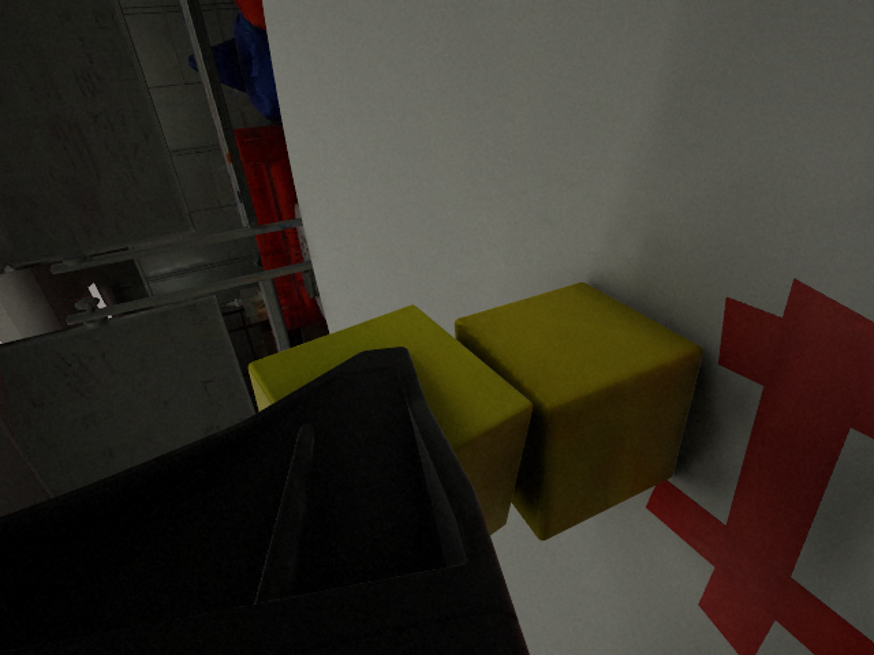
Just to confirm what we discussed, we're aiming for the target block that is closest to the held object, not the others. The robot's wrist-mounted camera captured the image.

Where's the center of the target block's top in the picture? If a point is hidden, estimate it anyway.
(493, 425)

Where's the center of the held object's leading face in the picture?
(460, 412)

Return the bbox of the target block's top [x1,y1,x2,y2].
[451, 317, 547, 545]

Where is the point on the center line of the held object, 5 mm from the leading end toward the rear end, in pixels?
(447, 419)

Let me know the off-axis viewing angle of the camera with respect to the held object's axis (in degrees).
62°

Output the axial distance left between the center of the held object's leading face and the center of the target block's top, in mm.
8 mm

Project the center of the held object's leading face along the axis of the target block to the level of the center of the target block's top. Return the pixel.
(485, 403)

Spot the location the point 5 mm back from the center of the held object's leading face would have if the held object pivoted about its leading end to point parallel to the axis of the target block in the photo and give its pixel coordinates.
(445, 418)

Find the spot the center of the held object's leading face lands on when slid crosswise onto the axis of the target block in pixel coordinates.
(468, 435)

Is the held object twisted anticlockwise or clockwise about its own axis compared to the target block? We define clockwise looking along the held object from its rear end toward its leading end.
clockwise

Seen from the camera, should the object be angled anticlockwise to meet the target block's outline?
Yes

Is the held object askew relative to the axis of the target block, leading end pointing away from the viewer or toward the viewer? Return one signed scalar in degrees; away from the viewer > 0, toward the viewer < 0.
10

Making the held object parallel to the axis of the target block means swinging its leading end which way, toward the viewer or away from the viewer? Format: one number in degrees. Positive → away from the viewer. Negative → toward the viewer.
-10

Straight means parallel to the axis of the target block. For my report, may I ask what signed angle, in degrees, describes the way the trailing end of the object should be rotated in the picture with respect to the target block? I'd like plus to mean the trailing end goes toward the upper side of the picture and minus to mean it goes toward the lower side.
+7°

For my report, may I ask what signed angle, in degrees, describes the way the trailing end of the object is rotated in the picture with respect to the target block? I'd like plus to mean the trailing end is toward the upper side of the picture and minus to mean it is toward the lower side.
-7°
